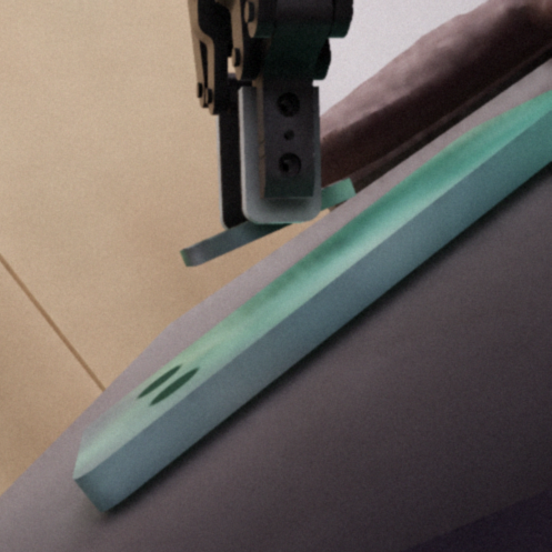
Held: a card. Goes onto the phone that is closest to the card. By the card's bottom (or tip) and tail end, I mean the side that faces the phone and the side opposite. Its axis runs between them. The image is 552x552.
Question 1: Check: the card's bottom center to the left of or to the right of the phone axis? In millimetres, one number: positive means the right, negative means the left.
-0.4

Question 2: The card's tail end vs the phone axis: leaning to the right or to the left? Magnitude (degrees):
14° right

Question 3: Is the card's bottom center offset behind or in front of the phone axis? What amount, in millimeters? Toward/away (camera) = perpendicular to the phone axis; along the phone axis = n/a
Can't tell exactly from this view: somewhere between 0.0 mm and 12.0 mm behind. I'd look again from closer, or from another side.
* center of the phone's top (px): [309, 271]
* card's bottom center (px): [276, 228]
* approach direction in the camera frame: [0.60, 0.79, 0.13]
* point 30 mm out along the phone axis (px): [249, 190]
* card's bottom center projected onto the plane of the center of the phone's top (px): [305, 269]
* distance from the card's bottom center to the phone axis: 9.7 mm
